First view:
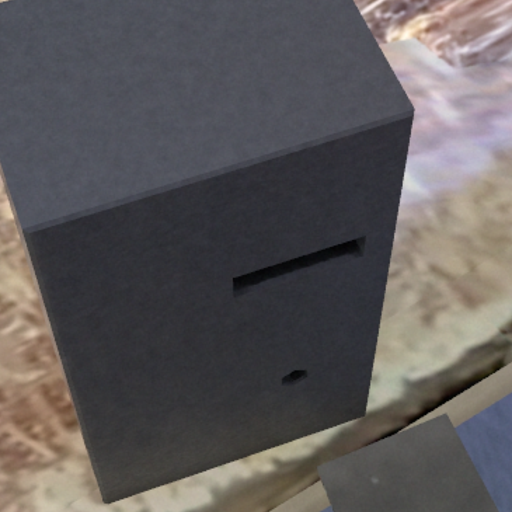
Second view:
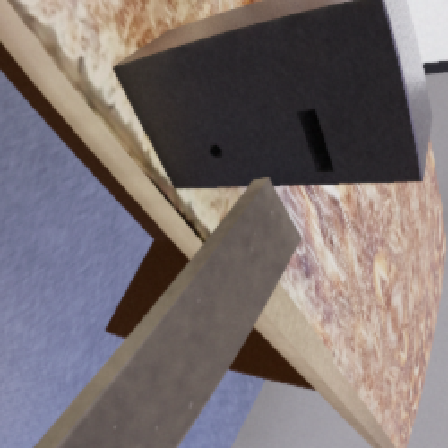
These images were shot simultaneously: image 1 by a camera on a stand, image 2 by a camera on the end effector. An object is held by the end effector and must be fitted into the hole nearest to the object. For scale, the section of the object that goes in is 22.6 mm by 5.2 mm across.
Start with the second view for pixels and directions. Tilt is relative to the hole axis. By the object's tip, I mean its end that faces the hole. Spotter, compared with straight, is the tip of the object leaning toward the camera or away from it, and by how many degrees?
Toward the camera, 2°

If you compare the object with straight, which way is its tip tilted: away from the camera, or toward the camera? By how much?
Toward the camera, 2 degrees

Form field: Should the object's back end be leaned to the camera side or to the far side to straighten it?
The back end should be leaned 2° to the camera side.

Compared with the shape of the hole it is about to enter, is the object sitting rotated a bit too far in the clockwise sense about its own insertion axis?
No
